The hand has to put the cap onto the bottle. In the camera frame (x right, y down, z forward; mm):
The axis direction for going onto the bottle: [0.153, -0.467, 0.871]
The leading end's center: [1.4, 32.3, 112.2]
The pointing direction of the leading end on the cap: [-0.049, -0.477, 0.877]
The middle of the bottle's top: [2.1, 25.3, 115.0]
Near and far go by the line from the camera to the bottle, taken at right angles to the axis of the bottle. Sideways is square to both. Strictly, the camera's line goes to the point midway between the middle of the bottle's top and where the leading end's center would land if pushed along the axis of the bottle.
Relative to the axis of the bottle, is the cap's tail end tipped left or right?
right
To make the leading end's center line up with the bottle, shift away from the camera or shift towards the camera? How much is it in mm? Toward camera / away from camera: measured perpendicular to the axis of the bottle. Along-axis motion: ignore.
4.7 mm towards
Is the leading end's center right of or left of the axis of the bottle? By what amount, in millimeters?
1.0 mm right
